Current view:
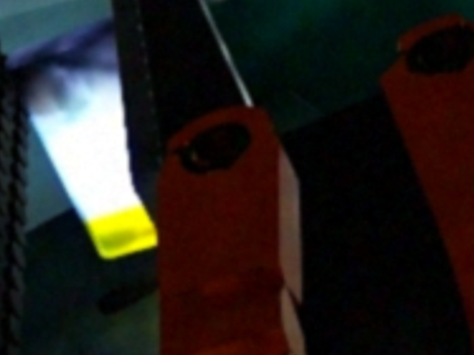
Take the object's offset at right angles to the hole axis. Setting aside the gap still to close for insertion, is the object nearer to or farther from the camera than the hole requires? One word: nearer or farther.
nearer
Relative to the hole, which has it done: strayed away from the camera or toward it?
toward
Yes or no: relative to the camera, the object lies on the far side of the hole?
No
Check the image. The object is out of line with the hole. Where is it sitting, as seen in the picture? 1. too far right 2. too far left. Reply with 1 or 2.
1
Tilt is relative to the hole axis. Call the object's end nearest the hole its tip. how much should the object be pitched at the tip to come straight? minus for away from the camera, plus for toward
-3.7°
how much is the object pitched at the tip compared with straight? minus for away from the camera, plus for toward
+3.7°
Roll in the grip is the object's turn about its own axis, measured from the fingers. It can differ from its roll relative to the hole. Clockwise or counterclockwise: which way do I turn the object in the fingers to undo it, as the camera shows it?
counterclockwise
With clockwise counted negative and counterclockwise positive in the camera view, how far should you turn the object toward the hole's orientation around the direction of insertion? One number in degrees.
+29.8°
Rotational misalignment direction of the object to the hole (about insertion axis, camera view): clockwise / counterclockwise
clockwise
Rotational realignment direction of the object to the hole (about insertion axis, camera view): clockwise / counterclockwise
counterclockwise
